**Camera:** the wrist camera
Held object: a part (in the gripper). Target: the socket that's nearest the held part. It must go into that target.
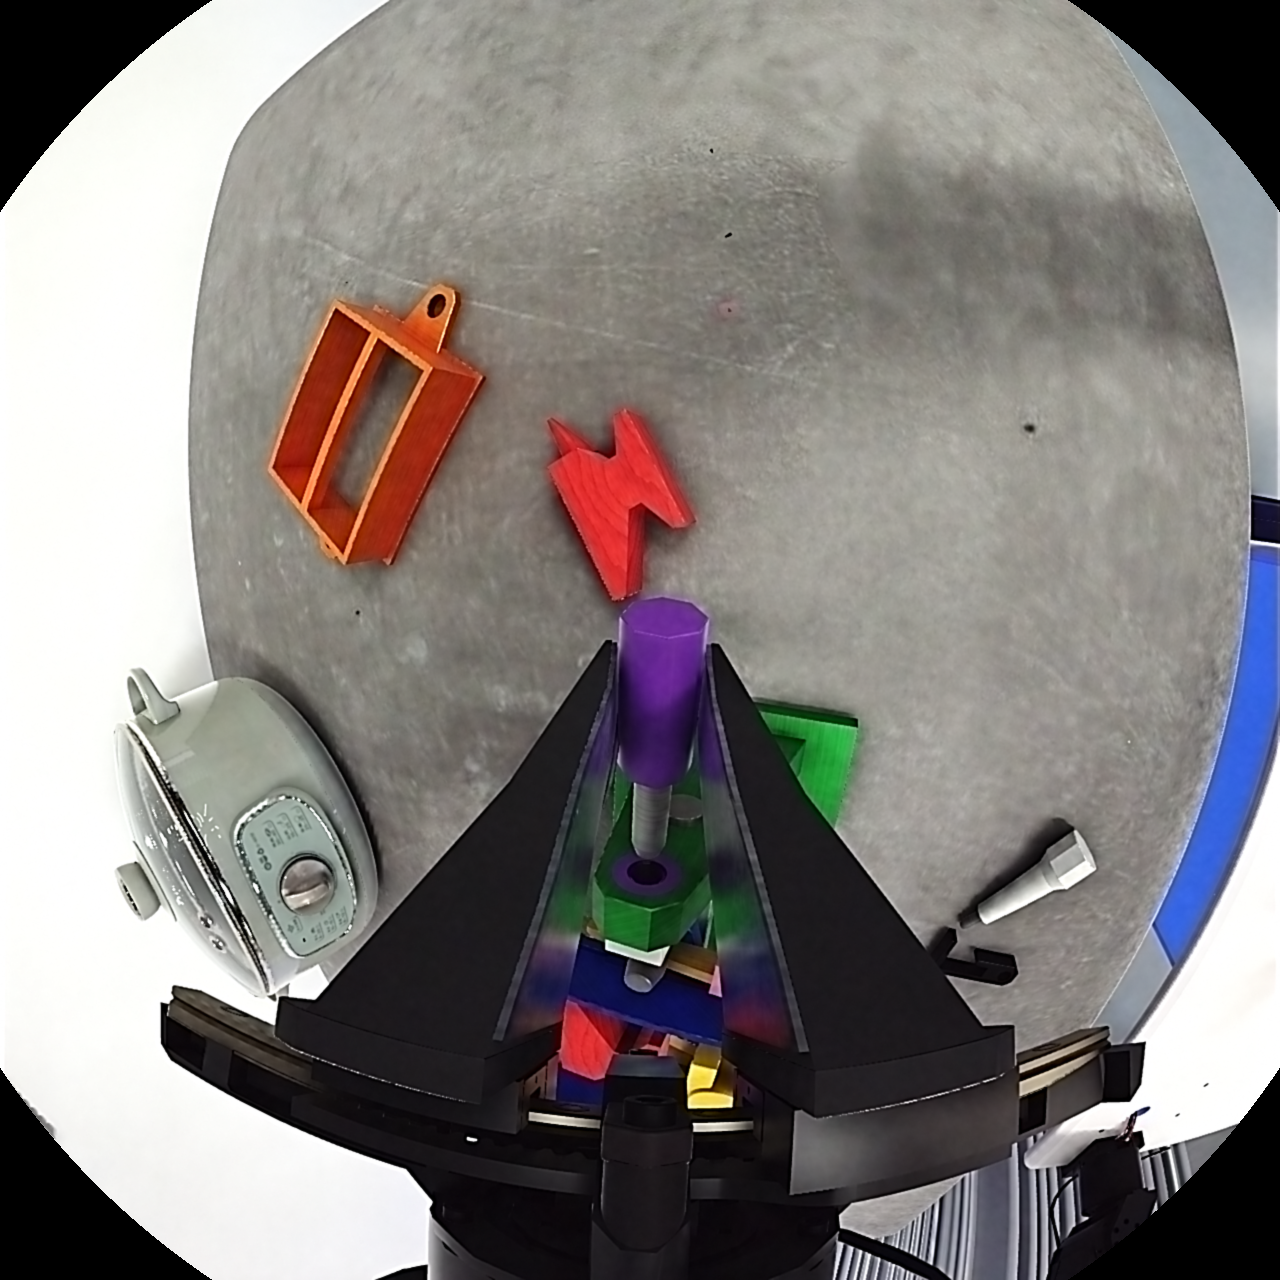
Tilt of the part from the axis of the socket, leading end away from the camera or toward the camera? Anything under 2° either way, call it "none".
Away
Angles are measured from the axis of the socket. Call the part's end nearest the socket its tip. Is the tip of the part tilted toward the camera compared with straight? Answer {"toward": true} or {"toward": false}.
{"toward": false}
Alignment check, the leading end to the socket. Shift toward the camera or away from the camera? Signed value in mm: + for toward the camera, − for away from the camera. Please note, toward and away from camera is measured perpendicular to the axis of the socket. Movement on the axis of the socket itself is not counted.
-3.6
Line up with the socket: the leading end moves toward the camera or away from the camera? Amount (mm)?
Away, 3.6 mm
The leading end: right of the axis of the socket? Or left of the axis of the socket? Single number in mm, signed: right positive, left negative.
-0.1
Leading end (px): x=648, y=850
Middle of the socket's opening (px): x=647, y=872
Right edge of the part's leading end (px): x=661, y=850
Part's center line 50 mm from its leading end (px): x=660, y=679
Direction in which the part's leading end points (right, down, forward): [-0.04, 0.86, 0.50]
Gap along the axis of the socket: 10.2 mm
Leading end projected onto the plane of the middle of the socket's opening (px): x=646, y=881
